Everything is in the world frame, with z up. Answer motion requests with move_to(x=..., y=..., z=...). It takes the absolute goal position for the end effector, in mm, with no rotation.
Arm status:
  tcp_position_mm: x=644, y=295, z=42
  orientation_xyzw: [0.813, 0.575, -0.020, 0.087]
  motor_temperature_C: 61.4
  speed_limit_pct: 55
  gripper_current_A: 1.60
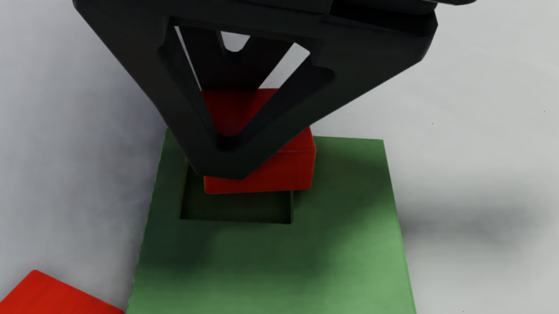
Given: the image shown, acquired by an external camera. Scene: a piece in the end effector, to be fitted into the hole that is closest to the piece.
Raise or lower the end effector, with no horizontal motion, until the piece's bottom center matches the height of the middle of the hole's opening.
move_to(x=644, y=295, z=38)
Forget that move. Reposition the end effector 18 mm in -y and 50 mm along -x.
move_to(x=594, y=277, z=42)
